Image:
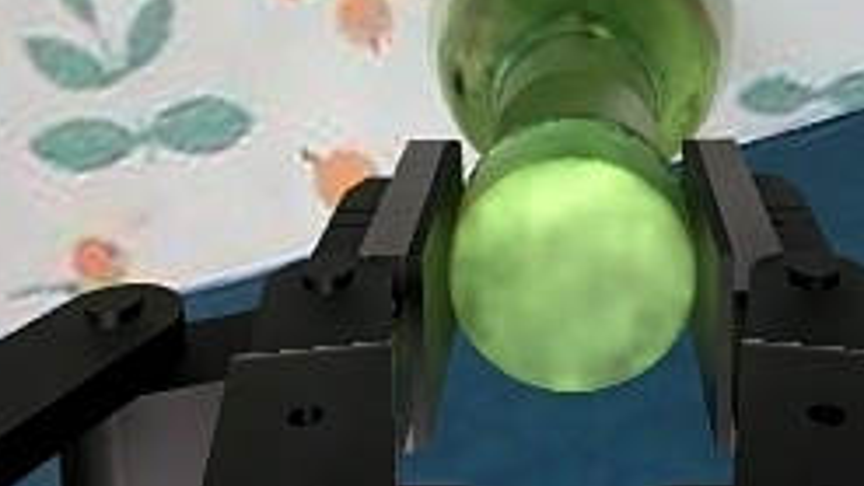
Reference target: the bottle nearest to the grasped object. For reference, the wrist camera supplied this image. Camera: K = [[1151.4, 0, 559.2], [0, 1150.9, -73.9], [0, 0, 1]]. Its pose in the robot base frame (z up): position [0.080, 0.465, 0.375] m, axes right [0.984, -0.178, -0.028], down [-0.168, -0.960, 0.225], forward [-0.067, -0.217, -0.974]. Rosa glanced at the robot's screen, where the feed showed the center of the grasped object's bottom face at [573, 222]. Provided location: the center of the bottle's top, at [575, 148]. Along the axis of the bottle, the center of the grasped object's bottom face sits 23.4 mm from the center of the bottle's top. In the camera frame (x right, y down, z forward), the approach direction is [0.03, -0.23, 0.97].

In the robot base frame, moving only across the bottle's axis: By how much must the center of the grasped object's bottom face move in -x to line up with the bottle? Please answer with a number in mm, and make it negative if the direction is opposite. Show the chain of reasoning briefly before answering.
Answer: Move right ≈ -0.1 mm, along [0.98, -0.21, 0.00]
Move away from the camera ≈ -0.2 mm, along [-0.21, -0.98, 0.00]
x: -0.1 × 0.98 + -0.2 × -0.21 = -0.1 mm
So: 0.1
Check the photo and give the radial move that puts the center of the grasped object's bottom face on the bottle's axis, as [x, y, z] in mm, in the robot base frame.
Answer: [0.0, 0.2, 0.0]
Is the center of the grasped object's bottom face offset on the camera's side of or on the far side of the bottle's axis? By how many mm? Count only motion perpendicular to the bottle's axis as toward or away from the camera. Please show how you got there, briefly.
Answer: Leading end at [573, 222], bottle at [575, 148]
Gap along the axis ≈ 23.4 mm
Pushed straight on, it lands at [576, 149]
Its miss has a component of 1.0 px away from the camera
Scale that way ≈ 6.12 px/mm
Offset = 1.0 / 6.12 = 0.2 mm
So: Far side, 0.2 mm
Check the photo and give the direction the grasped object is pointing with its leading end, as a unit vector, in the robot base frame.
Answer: [-0.02, -0.09, -1.00]
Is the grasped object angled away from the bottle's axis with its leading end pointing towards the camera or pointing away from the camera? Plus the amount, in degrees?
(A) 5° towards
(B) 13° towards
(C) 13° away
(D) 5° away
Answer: D
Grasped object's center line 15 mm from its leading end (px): [572, 271]
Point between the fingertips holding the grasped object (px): [572, 228]
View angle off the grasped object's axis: 22°
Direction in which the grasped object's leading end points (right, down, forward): [0.02, -0.13, 0.99]
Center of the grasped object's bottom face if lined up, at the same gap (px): [573, 221]
